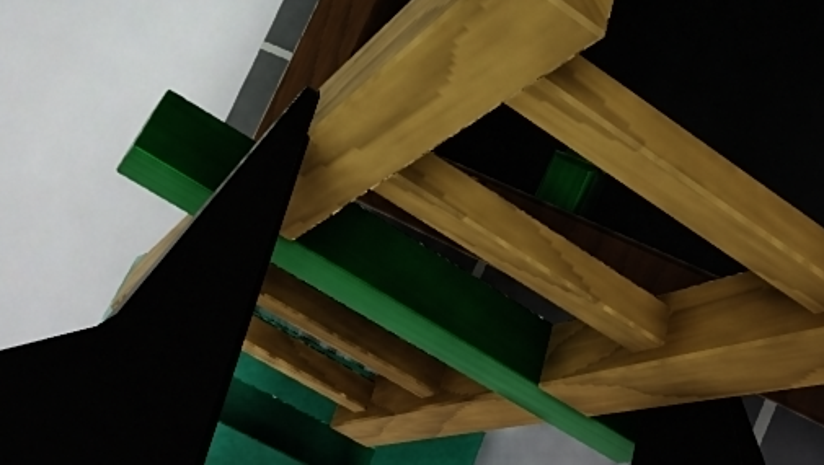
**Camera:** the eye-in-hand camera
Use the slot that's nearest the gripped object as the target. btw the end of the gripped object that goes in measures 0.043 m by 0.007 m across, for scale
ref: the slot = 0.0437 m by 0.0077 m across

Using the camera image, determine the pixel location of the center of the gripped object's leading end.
(253, 358)

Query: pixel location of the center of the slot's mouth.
(261, 416)

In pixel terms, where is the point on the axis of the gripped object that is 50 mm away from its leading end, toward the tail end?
(439, 281)

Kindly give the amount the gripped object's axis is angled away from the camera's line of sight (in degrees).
22°

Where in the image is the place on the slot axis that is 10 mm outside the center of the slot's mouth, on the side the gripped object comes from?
(276, 424)

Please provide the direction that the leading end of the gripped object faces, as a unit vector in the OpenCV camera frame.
[-0.46, 0.38, 0.80]

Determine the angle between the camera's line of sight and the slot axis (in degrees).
16°

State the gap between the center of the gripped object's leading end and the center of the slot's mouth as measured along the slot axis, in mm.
25.4 mm

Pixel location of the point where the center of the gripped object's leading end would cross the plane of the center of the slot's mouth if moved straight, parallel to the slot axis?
(218, 348)

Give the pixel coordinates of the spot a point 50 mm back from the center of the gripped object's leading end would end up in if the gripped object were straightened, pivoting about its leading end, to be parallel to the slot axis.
(385, 394)

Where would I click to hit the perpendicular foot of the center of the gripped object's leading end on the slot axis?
(304, 438)

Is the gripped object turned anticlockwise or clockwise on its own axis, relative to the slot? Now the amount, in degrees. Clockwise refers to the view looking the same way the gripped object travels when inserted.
clockwise, 1°

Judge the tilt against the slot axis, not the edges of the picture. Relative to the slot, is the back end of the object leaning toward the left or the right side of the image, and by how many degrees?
Toward the right side, 7 degrees

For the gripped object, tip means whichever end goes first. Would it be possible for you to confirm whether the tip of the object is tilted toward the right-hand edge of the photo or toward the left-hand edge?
It is tilted toward the left-hand edge.

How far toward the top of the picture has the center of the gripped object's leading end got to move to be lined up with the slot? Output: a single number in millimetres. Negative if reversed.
-11.3

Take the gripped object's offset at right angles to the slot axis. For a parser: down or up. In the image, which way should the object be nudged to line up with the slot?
down

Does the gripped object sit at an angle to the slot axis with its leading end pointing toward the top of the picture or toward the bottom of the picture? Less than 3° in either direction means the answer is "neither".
down
